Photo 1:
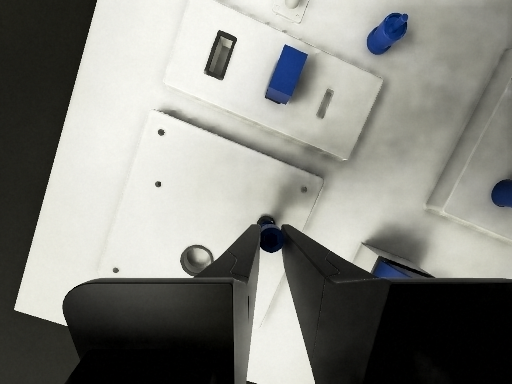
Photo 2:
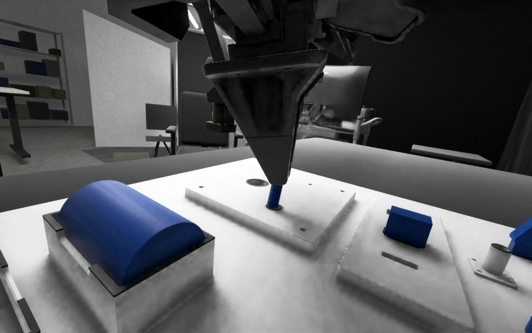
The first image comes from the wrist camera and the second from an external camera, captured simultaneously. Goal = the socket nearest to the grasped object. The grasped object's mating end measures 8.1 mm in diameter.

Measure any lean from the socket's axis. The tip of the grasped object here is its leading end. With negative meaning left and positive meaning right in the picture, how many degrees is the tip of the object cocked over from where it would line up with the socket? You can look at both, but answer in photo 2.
-5°
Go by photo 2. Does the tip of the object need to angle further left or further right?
Further right
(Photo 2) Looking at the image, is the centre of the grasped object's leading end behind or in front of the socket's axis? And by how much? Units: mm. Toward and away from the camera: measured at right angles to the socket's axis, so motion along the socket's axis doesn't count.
In front, 0.7 mm
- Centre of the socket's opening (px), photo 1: (266, 225)
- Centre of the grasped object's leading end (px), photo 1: (267, 226)
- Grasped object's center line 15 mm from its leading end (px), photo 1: (269, 233)
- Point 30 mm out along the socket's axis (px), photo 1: (271, 243)
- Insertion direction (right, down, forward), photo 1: [-0.04, -0.15, 0.99]
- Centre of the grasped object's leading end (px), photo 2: (272, 205)
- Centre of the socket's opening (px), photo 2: (273, 206)
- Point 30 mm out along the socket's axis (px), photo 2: (279, 166)
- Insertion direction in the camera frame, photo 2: [-0.11, 0.96, 0.26]
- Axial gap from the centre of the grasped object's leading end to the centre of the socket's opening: 0.9 mm
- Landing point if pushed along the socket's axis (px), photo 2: (272, 206)
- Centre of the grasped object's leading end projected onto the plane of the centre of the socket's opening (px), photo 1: (267, 226)
